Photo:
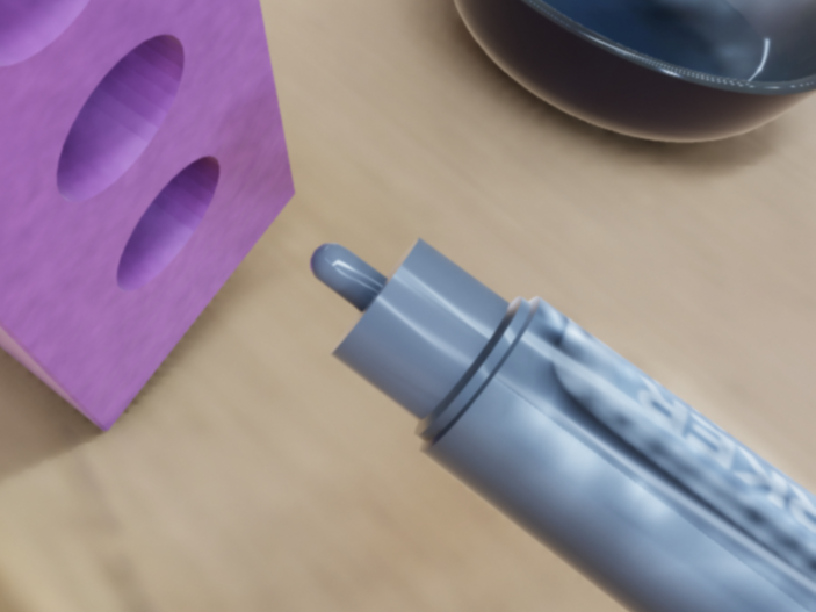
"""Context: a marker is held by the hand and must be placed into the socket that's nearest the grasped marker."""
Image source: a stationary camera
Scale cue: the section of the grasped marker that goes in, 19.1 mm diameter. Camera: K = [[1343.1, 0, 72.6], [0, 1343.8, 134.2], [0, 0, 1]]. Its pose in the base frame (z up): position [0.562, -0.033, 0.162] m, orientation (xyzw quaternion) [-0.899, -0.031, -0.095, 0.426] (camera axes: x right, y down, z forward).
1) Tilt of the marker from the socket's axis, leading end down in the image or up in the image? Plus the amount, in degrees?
up, 2 degrees

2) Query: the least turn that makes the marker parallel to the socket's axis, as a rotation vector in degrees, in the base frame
[-6, -7, -7]

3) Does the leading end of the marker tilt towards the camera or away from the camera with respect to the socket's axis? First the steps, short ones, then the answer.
If it were straight, the marker would be seen about 77° from end-on
It's seen about 89° from end-on
Its back end leans 89 - 77 = 12° away from the camera, so its leading end points towards the camera
=> towards

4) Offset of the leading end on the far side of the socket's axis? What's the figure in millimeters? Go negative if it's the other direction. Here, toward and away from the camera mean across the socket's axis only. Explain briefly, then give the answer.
Leading end at (314, 250), socket at (122, 119)
Gap along the axis ≈ 25.4 mm
Pushed straight in, it lands at (122, 119)
Its miss has a component of 0.6 px towards the camera
Scale that way ≈ 3.57 px/mm
Offset = 0.6 / 3.57 = 0.2 mm
=> -0.2

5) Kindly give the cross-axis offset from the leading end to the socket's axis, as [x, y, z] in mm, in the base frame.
[0.1, 0.1, -0.2]

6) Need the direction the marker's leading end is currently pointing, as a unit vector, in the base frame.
[-0.81, 0.56, 0.16]

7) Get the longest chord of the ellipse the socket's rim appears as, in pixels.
196 px

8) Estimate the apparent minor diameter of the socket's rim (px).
76 px

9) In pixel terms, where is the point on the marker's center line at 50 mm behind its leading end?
(754, 578)

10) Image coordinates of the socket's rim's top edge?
(178, 38)

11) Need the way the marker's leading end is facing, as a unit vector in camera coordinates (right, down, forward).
[-0.78, -0.59, 0.21]

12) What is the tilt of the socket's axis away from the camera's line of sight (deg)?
67 degrees

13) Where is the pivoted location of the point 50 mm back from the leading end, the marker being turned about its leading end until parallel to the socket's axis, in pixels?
(793, 579)

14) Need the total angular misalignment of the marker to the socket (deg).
12 degrees
